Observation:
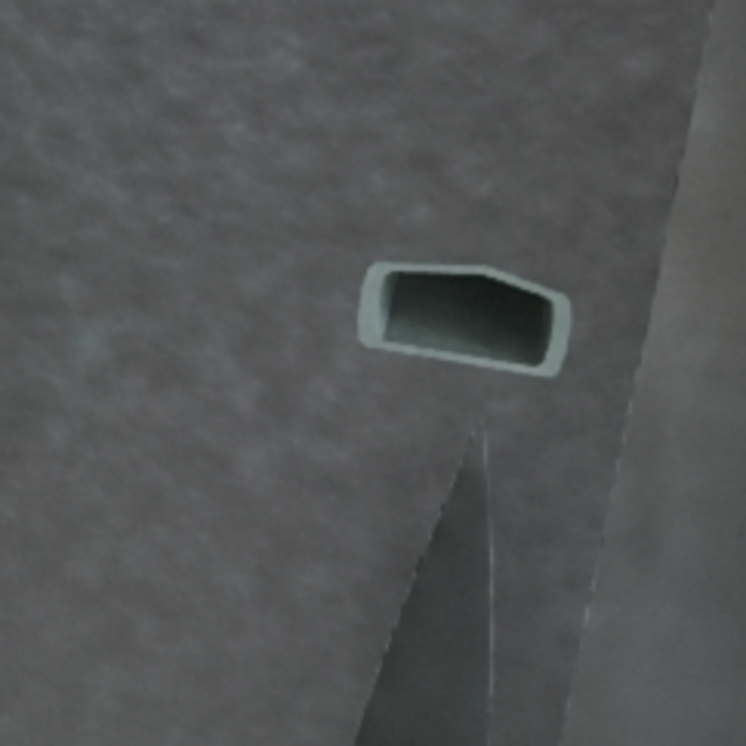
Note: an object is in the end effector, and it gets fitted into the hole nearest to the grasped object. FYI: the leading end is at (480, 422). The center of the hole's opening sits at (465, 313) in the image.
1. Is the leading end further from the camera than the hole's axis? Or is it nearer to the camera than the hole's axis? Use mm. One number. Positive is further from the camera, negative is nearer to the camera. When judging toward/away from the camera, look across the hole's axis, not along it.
-6.0

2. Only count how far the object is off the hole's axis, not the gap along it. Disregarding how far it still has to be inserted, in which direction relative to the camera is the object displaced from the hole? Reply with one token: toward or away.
toward

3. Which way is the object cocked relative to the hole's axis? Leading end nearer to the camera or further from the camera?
nearer

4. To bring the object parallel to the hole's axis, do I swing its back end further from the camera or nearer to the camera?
nearer

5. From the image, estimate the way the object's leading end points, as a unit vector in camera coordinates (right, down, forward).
[0.09, -0.57, 0.82]

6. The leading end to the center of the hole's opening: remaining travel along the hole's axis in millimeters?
21.5 mm

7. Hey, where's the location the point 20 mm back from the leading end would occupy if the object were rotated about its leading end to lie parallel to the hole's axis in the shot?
(437, 684)

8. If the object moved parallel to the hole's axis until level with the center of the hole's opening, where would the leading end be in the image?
(514, 213)
